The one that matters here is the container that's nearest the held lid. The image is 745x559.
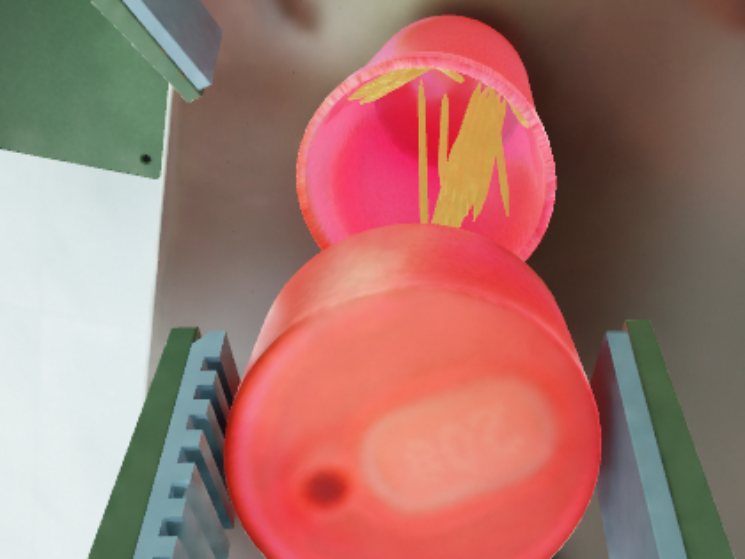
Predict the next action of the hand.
Swing the held lid's tail end 5 degrees to the left and 4 degrees away from the viewer, pivoting on its leading end. Move the held lid 5 mm to the left and 24 mm toward the viewer. Then push it straight on.
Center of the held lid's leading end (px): [415, 371]
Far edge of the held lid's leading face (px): [388, 505]
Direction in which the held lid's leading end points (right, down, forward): [-0.07, -0.23, 0.97]
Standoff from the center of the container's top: 22 mm
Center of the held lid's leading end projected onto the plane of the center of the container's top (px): [427, 304]
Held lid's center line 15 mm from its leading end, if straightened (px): [405, 433]
